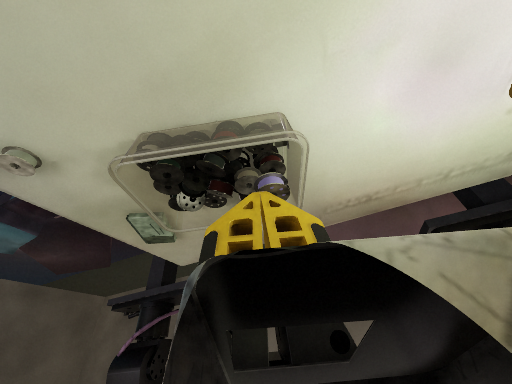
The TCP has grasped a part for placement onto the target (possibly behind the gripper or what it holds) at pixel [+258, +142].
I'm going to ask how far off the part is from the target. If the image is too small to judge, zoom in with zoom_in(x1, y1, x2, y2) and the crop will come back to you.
zoom_in(200, 100, 300, 200)
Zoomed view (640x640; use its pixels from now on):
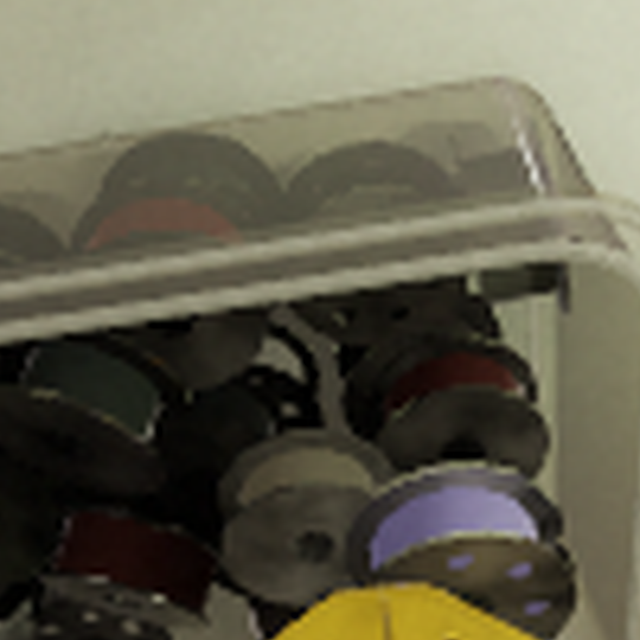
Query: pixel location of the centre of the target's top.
[376, 271]
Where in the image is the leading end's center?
[451, 540]
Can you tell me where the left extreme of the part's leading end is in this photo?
[343, 559]
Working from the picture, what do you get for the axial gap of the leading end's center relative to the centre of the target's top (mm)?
34
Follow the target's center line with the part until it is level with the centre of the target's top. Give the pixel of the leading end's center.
[410, 311]
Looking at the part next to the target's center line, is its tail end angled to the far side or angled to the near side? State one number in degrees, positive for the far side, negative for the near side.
-0.9
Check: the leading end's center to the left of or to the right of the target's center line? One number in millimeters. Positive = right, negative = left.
3
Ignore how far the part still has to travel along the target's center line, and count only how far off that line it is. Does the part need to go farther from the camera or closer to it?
Closer to the camera, by 6 mm.
